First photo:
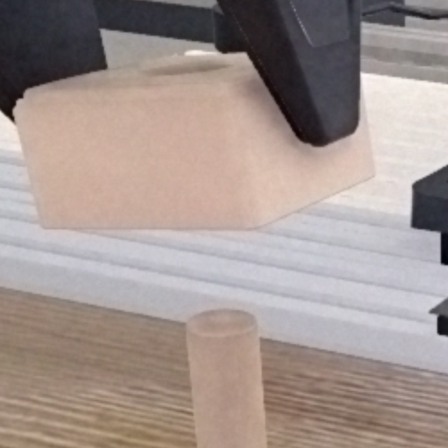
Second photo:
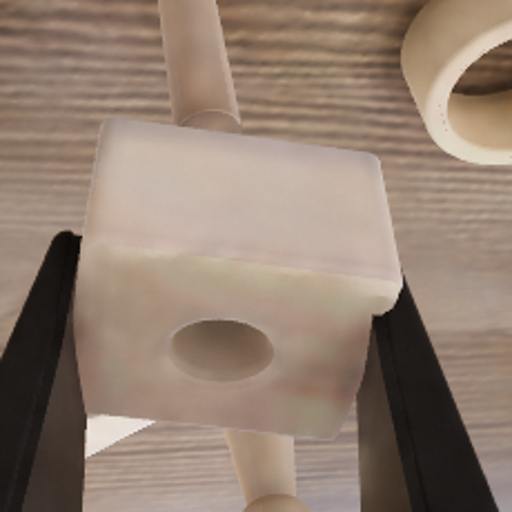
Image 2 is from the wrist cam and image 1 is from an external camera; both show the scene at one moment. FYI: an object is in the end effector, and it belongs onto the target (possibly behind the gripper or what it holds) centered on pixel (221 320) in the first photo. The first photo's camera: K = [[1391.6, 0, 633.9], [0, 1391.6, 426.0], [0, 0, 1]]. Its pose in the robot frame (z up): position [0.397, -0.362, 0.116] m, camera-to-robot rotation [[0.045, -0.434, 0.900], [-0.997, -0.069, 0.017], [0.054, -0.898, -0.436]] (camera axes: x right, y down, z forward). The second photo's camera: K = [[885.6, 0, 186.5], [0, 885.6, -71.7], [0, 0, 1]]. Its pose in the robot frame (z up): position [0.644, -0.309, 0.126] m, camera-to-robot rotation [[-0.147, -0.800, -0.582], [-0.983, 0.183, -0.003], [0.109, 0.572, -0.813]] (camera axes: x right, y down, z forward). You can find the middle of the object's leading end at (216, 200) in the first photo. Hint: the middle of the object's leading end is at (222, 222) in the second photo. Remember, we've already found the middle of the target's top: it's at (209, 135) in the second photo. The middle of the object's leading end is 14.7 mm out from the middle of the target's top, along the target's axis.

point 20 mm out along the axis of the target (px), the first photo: (209, 162)
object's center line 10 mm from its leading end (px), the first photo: (200, 117)
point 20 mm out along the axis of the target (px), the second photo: (232, 274)
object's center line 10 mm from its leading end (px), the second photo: (222, 301)
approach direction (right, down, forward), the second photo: [-0.11, -0.57, 0.81]
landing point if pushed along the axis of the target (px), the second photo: (206, 124)
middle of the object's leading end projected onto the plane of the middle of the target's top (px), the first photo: (225, 314)

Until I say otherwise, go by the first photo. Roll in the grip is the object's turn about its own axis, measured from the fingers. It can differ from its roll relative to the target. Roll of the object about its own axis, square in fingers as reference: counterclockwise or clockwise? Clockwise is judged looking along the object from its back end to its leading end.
clockwise

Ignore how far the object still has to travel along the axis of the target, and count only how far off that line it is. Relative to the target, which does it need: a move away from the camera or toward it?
toward

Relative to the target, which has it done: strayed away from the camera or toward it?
away

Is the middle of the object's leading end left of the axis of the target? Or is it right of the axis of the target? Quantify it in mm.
0.5 mm right

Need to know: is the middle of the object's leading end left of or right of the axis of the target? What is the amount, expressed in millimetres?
0.5 mm right

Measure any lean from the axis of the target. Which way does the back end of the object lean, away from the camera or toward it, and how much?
Away from the camera, 6.2 degrees.

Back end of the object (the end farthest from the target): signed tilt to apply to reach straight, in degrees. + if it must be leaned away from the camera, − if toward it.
-6.2°

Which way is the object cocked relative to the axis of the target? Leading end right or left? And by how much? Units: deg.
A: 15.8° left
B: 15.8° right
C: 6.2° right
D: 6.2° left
C
